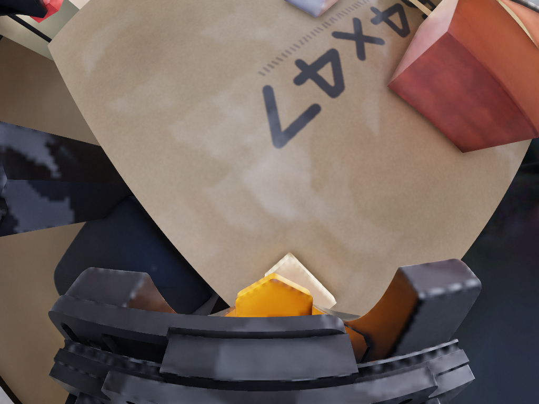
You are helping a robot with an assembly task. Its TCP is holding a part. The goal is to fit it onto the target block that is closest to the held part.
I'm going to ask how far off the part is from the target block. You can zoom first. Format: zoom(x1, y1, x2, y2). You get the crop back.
zoom(140, 204, 340, 404)
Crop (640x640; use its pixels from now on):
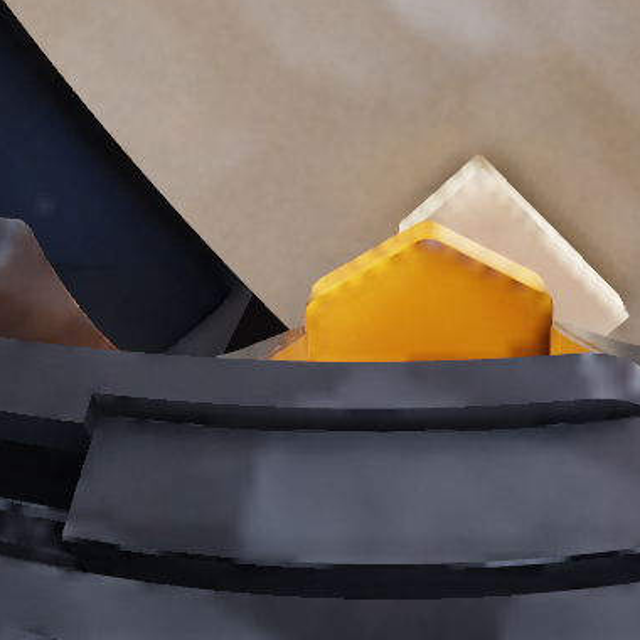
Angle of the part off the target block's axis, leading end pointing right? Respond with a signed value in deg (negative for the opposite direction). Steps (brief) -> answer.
Leading end at (429, 341)
10 mm back along its center line: (430, 359)
If it were straight, that would be at (429, 363)
The difference has a component of 1.3 px right
At about 5.07 px/mm, that's 1.3 / 5.07 = 0.3 mm
Its back end leans asin(0.3 / 10) = 2° that way, so its leading end points left
Answer: -2
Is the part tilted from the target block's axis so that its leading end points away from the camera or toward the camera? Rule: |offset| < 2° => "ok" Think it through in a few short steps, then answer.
Leading end at (429, 341)
10 mm back along its center line: (430, 359)
If it were straight, that would be at (429, 363)
The difference has a component of 4.1 px toward the camera
At about 4.31 px/mm, that's 4.1 / 4.31 = 1.0 mm
Its back end leans asin(1.0 / 10) = 6° that way, so its leading end points away from the camera
Answer: Away
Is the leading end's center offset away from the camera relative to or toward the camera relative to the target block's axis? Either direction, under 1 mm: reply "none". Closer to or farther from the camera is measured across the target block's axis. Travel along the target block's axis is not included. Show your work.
Leading end at (429, 341), target block at (517, 283)
Gap along the axis ≈ 34.4 mm
Pushed straight on, it lands at (427, 279)
Its miss has a component of 18.2 px toward the camera
Scale that way ≈ 3.6 px/mm
Offset = 18.2 / 3.6 = 5.1 mm
Answer: Toward
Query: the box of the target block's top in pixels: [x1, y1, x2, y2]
[395, 165, 632, 387]
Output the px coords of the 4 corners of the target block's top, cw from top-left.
(395, 243), (483, 165), (632, 316), (547, 387)
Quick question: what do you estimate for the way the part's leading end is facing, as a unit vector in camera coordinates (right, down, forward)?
[0.00, 0.06, 1.00]
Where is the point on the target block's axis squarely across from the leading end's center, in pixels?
(536, 344)
